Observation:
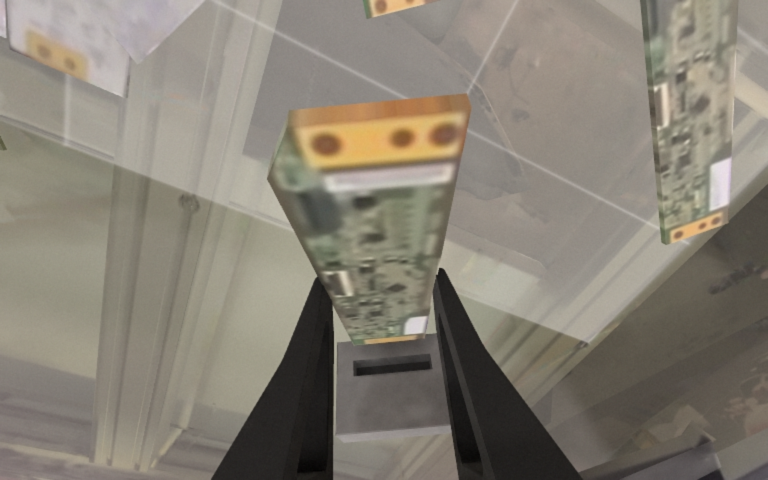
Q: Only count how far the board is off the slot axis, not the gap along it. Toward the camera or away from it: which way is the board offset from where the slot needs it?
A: Away

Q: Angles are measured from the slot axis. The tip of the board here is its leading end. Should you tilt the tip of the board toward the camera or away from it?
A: toward
